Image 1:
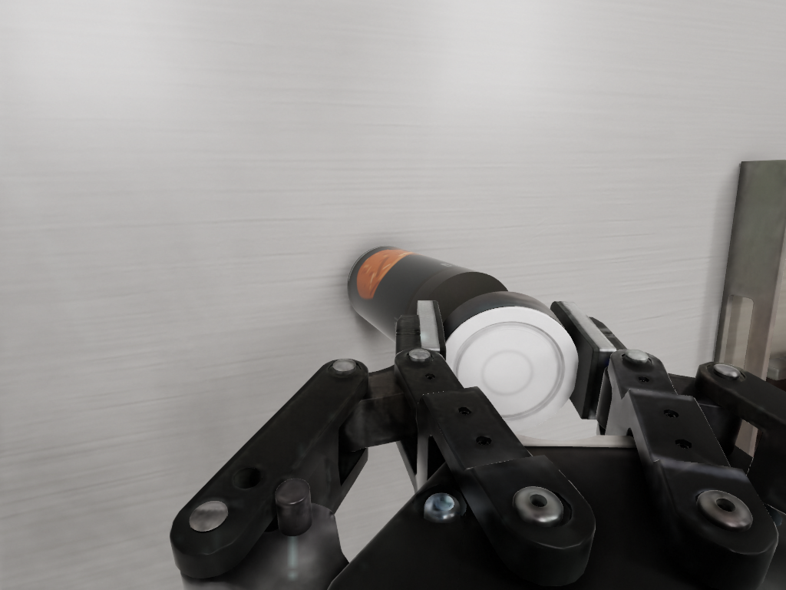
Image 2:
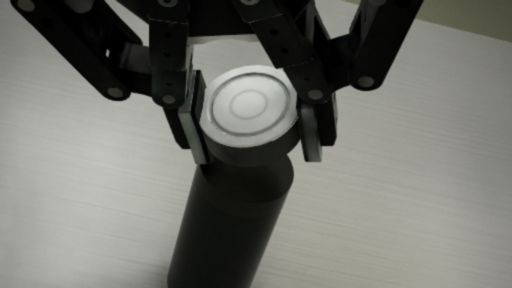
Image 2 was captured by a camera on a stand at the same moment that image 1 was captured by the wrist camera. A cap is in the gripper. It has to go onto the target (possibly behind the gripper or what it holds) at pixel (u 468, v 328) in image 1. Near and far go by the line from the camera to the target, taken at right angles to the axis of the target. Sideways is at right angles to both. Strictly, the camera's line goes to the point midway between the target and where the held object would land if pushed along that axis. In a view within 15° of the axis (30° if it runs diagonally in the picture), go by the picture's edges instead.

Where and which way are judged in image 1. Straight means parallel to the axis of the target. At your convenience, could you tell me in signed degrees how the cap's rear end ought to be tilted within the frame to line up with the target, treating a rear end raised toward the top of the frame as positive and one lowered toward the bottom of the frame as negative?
+18.2°
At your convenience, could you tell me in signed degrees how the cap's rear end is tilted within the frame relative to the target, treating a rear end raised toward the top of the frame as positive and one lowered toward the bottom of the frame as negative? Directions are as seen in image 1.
-18.2°
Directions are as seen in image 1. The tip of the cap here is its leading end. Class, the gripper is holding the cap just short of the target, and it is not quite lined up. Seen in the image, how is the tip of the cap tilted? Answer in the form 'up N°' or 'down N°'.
up 18.2°
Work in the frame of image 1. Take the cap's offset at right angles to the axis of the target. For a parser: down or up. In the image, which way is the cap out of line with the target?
down
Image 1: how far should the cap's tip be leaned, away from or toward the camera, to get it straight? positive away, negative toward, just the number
-15.1°
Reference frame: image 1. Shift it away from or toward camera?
Away
